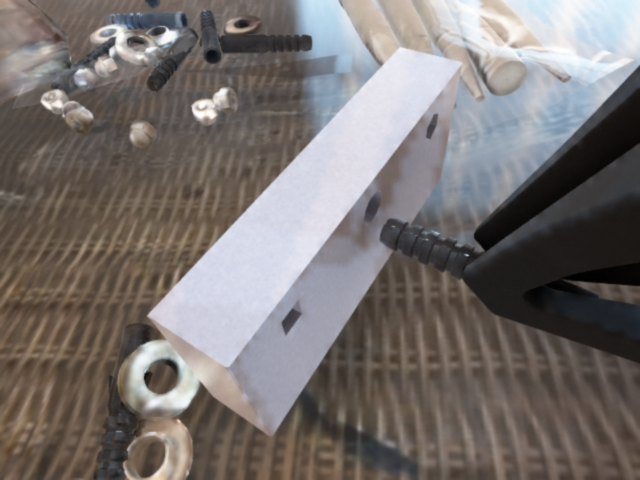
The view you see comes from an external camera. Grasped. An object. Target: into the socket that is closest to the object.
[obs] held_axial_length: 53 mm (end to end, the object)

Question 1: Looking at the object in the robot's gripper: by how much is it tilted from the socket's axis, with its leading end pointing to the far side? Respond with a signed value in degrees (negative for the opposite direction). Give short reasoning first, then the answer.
If it were straight, the object would be seen about 75° from end-on
It's seen about 74° from end-on
Its back end leans 75 - 74 = 1° to the near side, so its leading end points to the far side
Answer: 1
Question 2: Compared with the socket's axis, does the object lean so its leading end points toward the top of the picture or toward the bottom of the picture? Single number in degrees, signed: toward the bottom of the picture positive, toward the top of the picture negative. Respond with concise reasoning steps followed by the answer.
Leading end at (384, 229)
20 mm back along its center line: (453, 257)
If it were straight, that would be at (453, 258)
The difference has a component of 0.8 px toward the top of the picture
At about 3.85 px/mm, that's 0.8 / 3.85 = 0.2 mm
Its back end leans asin(0.2 / 20) = 1° that way, so its leading end points toward the bottom of the picture
Answer: 1
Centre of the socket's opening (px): (372, 207)
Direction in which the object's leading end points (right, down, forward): [-0.84, -0.38, 0.39]
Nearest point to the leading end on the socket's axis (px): (390, 214)
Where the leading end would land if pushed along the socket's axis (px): (366, 222)
